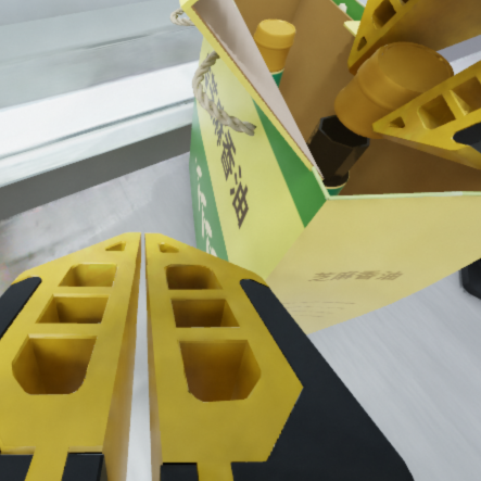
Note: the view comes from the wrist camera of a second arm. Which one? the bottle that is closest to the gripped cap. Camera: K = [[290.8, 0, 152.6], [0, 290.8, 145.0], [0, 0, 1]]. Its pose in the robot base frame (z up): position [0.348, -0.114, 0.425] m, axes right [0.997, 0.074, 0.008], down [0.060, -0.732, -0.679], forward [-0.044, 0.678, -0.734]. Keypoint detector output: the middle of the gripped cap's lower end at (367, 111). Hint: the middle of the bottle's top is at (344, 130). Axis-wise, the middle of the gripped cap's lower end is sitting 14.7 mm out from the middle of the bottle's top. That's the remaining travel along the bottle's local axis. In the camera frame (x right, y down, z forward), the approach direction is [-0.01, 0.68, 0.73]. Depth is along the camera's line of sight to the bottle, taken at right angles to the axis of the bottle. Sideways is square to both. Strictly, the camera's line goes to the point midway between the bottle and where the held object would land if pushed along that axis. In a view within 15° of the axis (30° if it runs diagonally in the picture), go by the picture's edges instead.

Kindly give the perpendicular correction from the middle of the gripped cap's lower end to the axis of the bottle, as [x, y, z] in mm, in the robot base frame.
[-4.9, -0.1, 0.0]

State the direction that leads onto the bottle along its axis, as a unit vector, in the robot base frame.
[0.00, 0.00, -1.00]

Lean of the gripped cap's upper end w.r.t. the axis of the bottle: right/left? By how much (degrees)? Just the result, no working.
8 degrees right

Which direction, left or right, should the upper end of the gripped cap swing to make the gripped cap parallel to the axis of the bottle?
Left

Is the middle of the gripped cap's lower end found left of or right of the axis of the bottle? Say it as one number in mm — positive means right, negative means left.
3.7

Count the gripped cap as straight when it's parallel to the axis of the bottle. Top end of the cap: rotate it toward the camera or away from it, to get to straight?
Away

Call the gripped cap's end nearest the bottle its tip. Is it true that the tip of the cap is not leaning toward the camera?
Yes

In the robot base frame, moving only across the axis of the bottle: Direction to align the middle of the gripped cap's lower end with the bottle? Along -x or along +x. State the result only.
-x
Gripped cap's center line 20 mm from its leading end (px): (393, 87)
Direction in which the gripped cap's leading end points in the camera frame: [0.04, 0.48, 0.88]
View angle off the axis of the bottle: 55 degrees
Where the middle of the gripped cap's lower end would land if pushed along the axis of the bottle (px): (353, 131)
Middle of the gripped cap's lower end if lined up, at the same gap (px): (358, 111)
